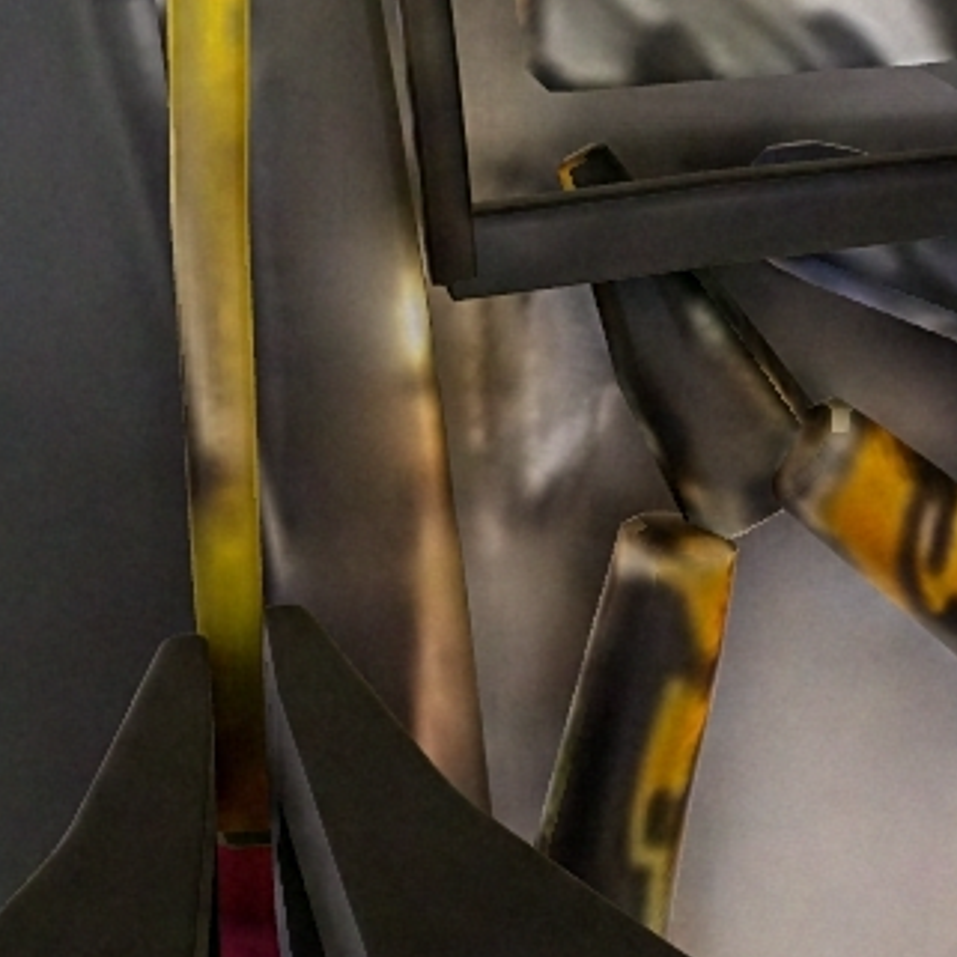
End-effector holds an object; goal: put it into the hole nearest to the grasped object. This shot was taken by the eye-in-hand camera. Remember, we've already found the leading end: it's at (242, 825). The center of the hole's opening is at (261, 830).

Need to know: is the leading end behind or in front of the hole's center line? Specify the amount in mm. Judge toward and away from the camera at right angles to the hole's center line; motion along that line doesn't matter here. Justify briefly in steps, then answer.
Leading end at (242, 825), hole at (261, 830)
Gap along the axis ≈ 0.3 mm
Pushed straight in, it lands at (242, 828)
Its miss has a component of 3.7 px away from the viewer
Scale that way ≈ 7.36 px/mm
Offset = 3.7 / 7.36 = 0.5 mm
Answer: behind, 0.5 mm

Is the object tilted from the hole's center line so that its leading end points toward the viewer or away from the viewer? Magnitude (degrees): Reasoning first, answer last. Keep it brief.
Leading end at (242, 825)
50 mm back along its center line: (222, 276)
If it were straight, that would be at (207, 251)
The difference has a component of 21.6 px toward the viewer
At about 4.33 px/mm, that's 21.6 / 4.33 = 5.0 mm
Its rear end leans asin(5.0 / 50) = 6° that way, so its leading end points away from the viewer
Answer: away, 6°

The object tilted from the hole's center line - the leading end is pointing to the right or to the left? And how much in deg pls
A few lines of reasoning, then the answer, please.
Leading end at (242, 825)
50 mm back along its center line: (222, 276)
If it were straight, that would be at (207, 251)
The difference has a component of 13.9 px to the right
At about 14.75 px/mm, that's 13.9 / 14.75 = 0.9 mm
Its rear end leans asin(0.9 / 50) = 1° that way, so its leading end points to the left
Answer: left, 1°

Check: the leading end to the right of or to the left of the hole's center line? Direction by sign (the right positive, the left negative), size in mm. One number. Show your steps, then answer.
Leading end at (242, 825), hole at (261, 830)
Gap along the axis ≈ 0.3 mm
Pushed straight in, it lands at (242, 828)
Its miss has a component of 19.0 px to the left
Scale that way ≈ 12.21 px/mm
Offset = 19.0 / 12.21 = 1.6 mm
Answer: -1.6

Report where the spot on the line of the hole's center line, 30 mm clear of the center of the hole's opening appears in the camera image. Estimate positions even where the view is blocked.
(245, 515)

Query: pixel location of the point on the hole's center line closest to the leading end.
(261, 827)

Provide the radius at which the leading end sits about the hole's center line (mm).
1.6 mm
